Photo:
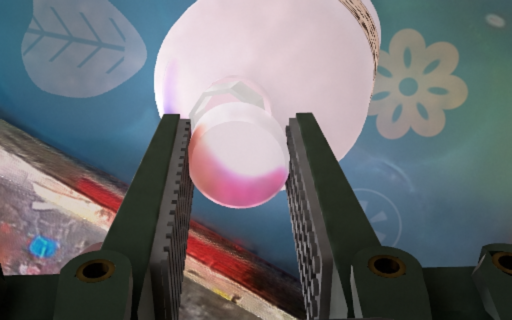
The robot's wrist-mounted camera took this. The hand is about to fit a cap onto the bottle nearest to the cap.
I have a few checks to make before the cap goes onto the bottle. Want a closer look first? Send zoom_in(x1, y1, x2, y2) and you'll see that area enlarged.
zoom_in(150, 30, 360, 240)
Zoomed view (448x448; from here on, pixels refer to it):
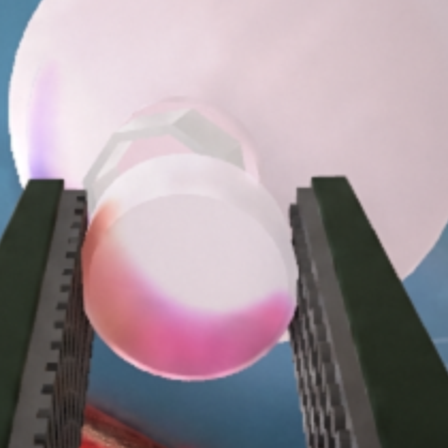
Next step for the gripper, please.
Swing the cap's back end 14° left, pivoting on its leading end. Shift the cap 6.6 mm left and 4.3 mm toward the top of the picture. Then guide it straight on.
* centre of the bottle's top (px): (157, 201)
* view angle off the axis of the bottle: 21°
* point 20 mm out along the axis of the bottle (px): (116, 241)
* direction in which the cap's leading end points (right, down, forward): [-0.03, -0.30, 0.95]
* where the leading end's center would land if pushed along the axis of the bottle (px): (203, 232)
